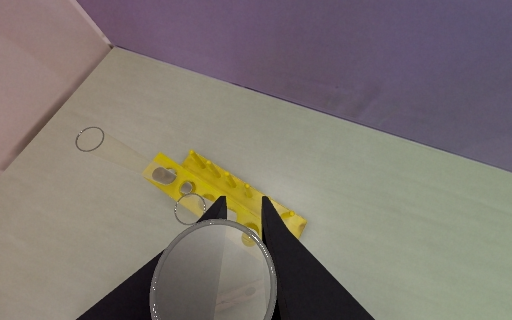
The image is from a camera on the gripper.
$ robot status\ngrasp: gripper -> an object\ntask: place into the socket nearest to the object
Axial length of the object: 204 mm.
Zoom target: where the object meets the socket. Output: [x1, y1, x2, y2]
[210, 200, 310, 300]
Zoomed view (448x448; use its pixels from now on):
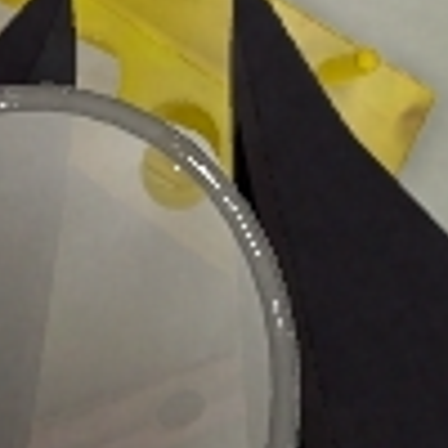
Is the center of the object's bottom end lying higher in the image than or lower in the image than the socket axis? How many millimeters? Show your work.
Leading end at (179, 167), socket at (179, 144)
Gap along the axis ≈ 3.1 mm
Pushed straight in, it lands at (180, 166)
Its miss has a component of 21.9 px down in the image
Scale that way ≈ 4.05 px/mm
Offset = 21.9 / 4.05 = 5.4 mm
Answer: 5.4 mm lower
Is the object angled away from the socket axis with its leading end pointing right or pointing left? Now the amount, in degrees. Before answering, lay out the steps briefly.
Leading end at (179, 167)
50 mm back along its center line: (172, 176)
If it were straight, that would be at (171, 178)
The difference has a component of 1.0 px right
At about 4.87 px/mm, that's 1.0 / 4.87 = 0.2 mm
Its rear end leans asin(0.2 / 50) = 0° that way
Answer: 0°
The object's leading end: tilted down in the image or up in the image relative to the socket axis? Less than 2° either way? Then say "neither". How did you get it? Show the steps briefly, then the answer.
Leading end at (179, 167)
50 mm back along its center line: (172, 176)
If it were straight, that would be at (171, 178)
The difference has a component of 2.3 px up in the image
At about 5.28 px/mm, that's 2.3 / 5.28 = 0.4 mm
Its rear end leans asin(0.4 / 50) = 0° that way
Answer: neither
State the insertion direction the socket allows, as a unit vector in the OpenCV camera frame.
[0.00, 0.34, 0.94]
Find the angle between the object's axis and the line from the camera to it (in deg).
2
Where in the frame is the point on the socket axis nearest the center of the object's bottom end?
(179, 145)
